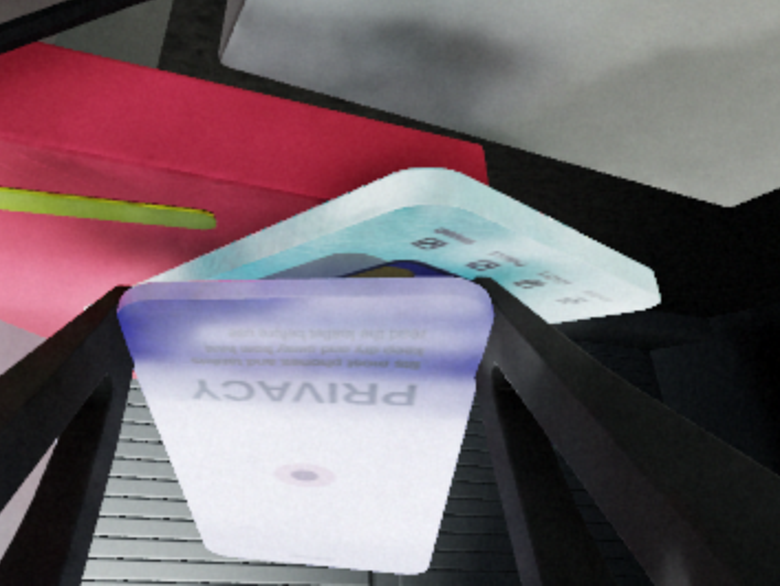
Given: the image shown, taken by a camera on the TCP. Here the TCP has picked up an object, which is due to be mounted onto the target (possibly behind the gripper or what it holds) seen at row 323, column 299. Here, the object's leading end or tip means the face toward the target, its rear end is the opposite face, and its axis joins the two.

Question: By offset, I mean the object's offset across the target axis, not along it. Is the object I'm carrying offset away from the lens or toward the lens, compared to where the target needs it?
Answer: It's offset away from the lens.

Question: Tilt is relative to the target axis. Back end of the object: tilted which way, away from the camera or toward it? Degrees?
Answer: Toward the camera, 19°

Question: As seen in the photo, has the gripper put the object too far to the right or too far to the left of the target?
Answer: It has put it too far to the right.

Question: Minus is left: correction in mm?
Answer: -3.4 mm

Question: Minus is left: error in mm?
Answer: 3.4 mm
